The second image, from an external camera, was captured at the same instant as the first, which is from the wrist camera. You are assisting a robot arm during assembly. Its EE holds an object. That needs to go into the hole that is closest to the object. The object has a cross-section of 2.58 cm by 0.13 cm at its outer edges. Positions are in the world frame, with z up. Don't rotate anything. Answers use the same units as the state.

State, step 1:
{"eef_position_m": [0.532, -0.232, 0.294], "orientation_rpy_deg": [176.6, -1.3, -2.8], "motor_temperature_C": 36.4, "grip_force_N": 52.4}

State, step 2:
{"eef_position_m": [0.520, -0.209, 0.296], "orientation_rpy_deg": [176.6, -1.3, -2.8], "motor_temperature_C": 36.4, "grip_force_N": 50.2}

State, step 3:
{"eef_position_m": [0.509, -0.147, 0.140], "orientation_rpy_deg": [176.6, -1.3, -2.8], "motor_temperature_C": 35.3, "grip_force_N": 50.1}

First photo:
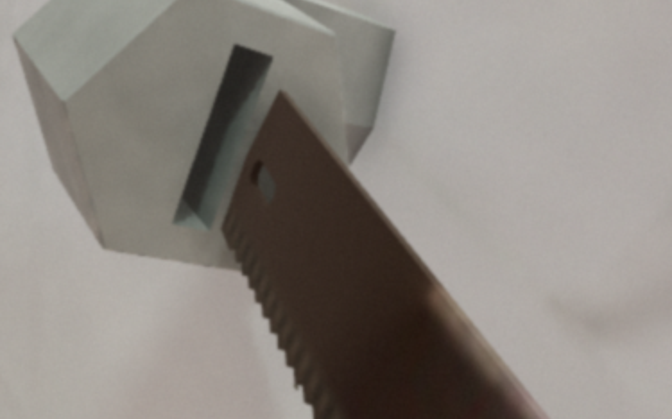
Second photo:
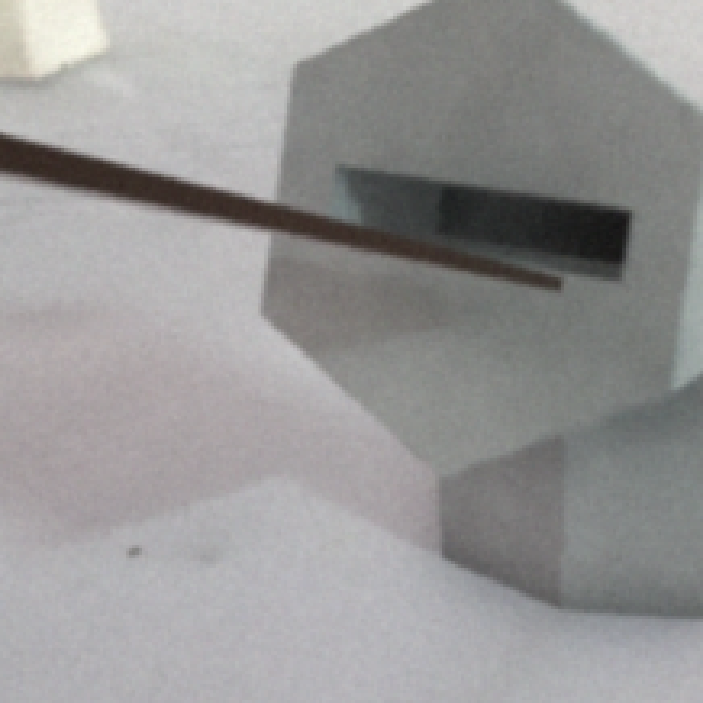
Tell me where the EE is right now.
[0.509, -0.147, 0.140]
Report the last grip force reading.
50.1 N
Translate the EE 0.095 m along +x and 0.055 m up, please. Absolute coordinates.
[0.604, -0.147, 0.195]
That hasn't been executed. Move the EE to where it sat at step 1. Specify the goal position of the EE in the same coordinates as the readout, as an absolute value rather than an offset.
[0.532, -0.232, 0.294]
